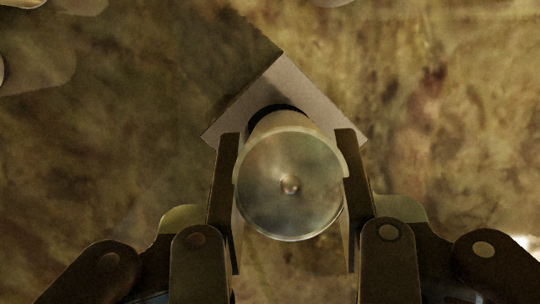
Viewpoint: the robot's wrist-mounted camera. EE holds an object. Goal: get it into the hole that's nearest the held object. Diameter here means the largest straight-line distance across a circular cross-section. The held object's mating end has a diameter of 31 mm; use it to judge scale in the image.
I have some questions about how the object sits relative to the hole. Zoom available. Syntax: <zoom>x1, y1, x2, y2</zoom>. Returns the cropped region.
<zoom>160, 70, 380, 290</zoom>
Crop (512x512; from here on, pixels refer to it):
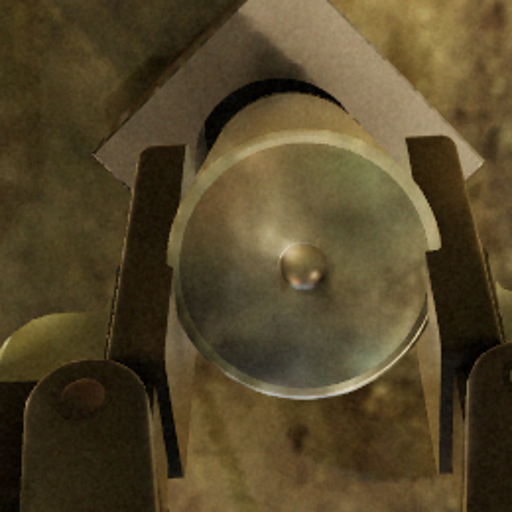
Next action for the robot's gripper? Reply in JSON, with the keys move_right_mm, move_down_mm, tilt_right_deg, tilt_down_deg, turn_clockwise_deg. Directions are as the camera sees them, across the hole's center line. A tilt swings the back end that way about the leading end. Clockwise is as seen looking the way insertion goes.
{"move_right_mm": -2.1, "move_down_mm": -0.2, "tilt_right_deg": 1, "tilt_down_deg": 5, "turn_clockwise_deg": 0}
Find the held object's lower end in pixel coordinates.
[291, 176]
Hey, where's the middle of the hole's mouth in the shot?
[279, 162]
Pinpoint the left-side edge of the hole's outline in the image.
[194, 162]
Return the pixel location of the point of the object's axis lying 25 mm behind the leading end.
[294, 195]
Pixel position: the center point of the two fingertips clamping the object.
[298, 188]
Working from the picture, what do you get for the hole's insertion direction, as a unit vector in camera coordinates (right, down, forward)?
[0.00, -0.23, 0.97]
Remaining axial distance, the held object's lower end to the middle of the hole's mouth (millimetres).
Hard to tell from nearly end-on: roughly 8 to 30 mm. A side view would help.
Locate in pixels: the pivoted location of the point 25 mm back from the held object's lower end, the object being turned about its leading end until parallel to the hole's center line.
[296, 210]
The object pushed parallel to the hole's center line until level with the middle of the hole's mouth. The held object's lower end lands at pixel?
[290, 163]
